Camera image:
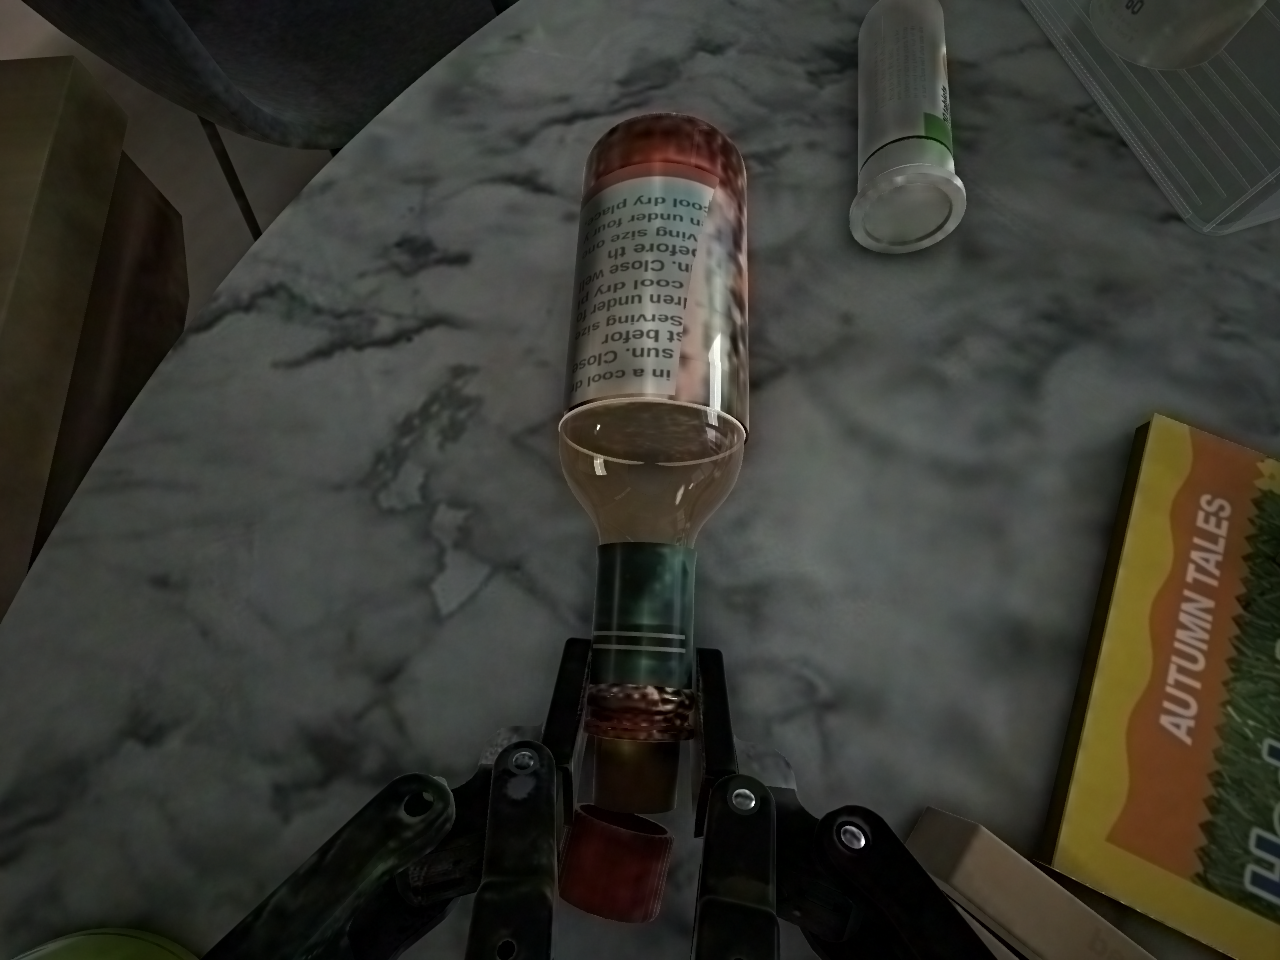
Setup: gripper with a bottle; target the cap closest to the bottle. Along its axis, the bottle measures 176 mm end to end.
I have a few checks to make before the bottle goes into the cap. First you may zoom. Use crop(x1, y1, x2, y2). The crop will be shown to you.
crop(490, 510, 920, 940)
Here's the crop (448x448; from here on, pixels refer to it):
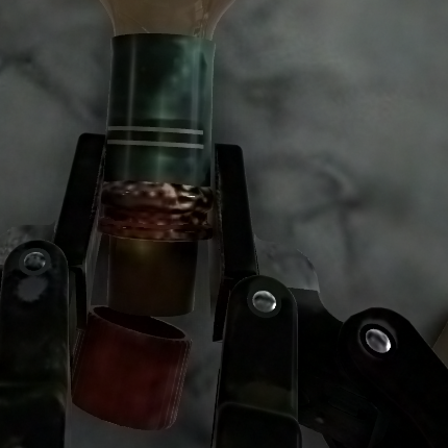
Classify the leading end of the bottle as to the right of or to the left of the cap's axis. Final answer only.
Right
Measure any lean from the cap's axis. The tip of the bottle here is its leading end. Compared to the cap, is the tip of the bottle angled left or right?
Right.
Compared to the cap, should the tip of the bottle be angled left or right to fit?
Left.
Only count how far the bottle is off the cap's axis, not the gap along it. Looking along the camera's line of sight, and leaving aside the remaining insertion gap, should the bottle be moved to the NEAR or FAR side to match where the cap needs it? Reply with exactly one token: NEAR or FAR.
NEAR
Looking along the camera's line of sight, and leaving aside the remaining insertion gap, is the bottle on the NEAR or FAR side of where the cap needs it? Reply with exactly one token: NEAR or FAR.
FAR
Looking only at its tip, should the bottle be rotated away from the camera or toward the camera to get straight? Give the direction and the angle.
Toward the camera, 3°
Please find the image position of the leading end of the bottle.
(150, 307)
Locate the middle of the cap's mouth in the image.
(138, 322)
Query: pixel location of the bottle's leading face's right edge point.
(193, 310)
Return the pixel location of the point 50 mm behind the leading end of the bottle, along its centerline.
(161, 78)
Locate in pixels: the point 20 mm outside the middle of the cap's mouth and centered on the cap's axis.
(162, 224)
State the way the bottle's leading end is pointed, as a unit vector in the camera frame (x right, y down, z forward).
[-0.05, 0.96, -0.28]
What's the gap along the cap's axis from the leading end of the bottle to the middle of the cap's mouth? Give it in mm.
3 mm
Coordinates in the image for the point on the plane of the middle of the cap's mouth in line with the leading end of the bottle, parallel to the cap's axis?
(147, 320)
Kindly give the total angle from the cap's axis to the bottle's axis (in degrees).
12°
